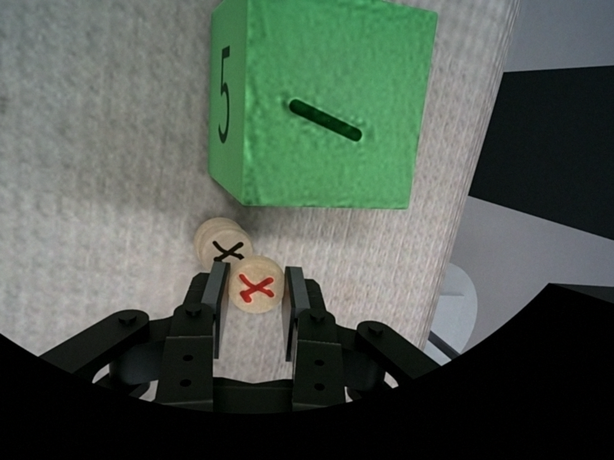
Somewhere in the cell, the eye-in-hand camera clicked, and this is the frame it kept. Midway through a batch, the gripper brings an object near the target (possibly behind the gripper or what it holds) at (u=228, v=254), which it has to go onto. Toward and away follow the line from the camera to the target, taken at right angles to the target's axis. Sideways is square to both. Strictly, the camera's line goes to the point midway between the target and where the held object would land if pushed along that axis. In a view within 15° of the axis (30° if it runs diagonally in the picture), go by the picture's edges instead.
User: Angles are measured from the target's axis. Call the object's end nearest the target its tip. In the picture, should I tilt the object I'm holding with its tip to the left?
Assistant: Yes
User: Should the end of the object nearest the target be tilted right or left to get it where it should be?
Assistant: left
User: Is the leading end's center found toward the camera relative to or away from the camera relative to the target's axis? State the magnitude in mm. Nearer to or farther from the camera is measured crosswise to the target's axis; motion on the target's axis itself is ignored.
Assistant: away, 11.1 mm
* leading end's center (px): (256,279)
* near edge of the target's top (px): (215,233)
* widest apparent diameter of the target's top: 52 px
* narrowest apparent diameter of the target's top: 47 px
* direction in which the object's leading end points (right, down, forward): [-0.09, -0.33, 0.94]
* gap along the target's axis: 13.8 mm
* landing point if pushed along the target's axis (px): (249,267)
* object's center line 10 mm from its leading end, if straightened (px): (262,288)
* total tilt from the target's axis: 16°
